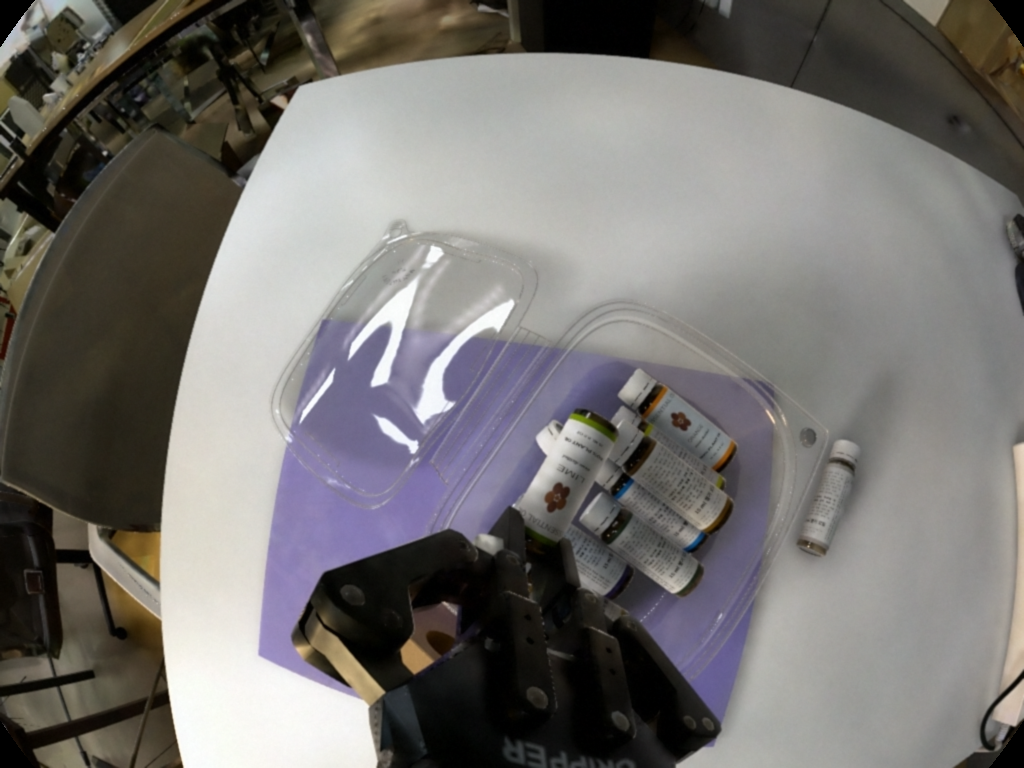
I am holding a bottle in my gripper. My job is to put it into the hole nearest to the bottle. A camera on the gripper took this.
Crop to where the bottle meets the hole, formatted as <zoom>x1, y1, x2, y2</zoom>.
<zoom>230, 338, 660, 768</zoom>
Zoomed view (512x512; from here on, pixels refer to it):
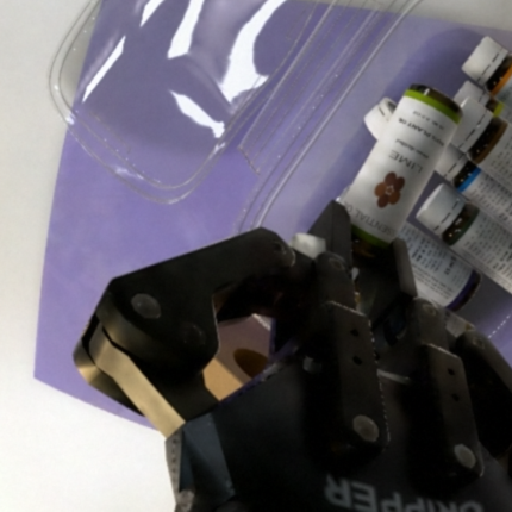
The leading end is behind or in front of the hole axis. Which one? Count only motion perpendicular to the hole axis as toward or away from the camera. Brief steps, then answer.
Leading end at (344,258), hole at (263,369)
Gap along the axis ≈ 56.5 mm
Pushed straight in, it lands at (265,374)
Its miss has a component of 2.5 px toward the viewer
Scale that way ≈ 0.98 px/mm
Offset = 2.5 / 0.98 = 2.6 mm
=> In front
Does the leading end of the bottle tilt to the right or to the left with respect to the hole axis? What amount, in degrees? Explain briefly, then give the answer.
Leading end at (344,258)
50 mm back along its center line: (412,143)
If it were straight, that would be at (415,145)
The difference has a component of 3.6 px to the left
At about 2.66 px/mm, that's 3.6 / 2.66 = 1.4 mm
Its back end leans asin(1.4 / 50) = 2° that way, so its leading end points to the right
=> Right, 2°
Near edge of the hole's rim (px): (255,381)
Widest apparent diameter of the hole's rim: 70 px
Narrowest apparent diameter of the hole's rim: 26 px
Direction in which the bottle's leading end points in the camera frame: [-0.51, 0.84, -0.18]
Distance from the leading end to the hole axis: 3.0 mm
